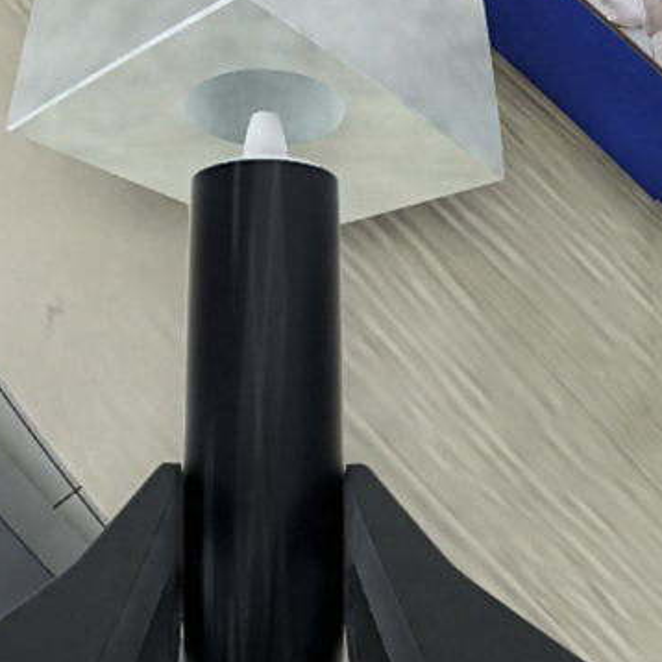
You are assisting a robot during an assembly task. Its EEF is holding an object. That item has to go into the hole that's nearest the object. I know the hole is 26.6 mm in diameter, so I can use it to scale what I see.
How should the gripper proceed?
Swing the object's back end 4.1 deg towards the camera, pivoting on its leading end. Then guide it straight in.
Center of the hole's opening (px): (264, 111)
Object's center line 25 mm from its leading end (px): (264, 264)
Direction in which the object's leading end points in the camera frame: [0.00, -0.95, 0.32]
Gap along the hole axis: 1.2 mm
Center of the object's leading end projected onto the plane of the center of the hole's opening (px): (265, 111)
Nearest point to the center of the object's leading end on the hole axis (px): (264, 117)
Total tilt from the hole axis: 4.4 deg
